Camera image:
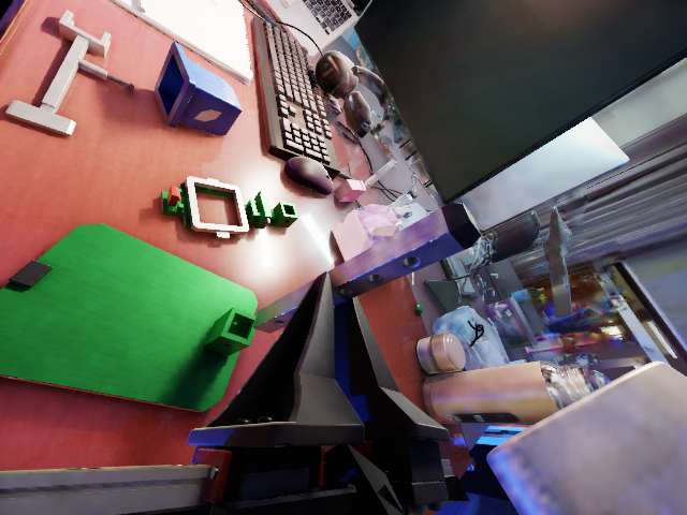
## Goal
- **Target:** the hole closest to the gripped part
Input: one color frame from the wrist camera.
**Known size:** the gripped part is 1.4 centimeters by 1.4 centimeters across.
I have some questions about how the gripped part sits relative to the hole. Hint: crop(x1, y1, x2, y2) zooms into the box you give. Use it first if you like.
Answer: crop(200, 270, 320, 390)
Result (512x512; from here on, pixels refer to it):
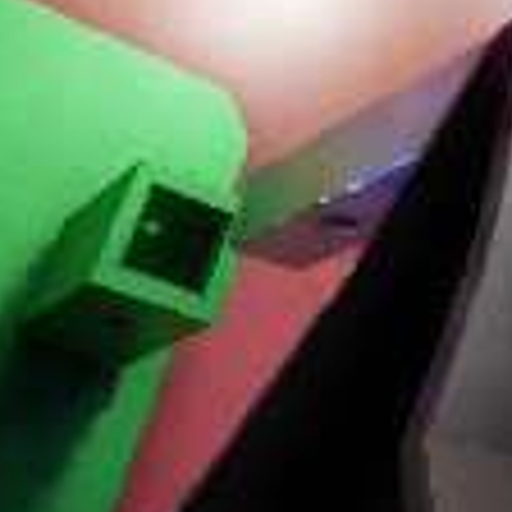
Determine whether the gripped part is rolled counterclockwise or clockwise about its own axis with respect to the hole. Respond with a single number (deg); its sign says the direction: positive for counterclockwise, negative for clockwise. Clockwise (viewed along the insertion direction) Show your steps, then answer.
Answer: Across its leading end, its midline runs from (257, 262) to (275, 192)
Matched to the hole, that would run from (254, 261) to (277, 193)
So it's rolled about 4° counterclockwise
Answer: +4
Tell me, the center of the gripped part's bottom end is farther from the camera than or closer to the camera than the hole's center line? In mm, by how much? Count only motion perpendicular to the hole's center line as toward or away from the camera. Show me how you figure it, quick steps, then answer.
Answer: Leading end at (266, 226), hole at (177, 240)
Gap along the axis ≈ 18.3 mm
Pushed straight in, it lands at (223, 250)
Its miss has a component of 35.1 px farther from the camera
Scale that way ≈ 5.41 px/mm
Offset = 35.1 / 5.41 = 6.5 mm
Answer: Farther, 6.5 mm
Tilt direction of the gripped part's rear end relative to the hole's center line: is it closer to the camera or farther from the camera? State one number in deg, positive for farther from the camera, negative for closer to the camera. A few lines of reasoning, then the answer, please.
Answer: Leading end at (266, 226)
30 mm back along its center line: (361, 178)
If it were straight, that would be at (349, 178)
The difference has a component of 10.7 px farther from the camera
At about 5.49 px/mm, that's 10.7 / 5.49 = 1.9 mm
Its rear end leans asin(1.9 / 30) = 4° that way, so its leading end points closer to the camera
Answer: +4
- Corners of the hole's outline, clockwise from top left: (154, 185), (230, 216), (201, 296), (119, 267)
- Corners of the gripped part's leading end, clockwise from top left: (243, 180), (306, 203), (289, 272), (223, 250)
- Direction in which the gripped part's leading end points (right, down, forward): [-0.71, 0.41, 0.57]
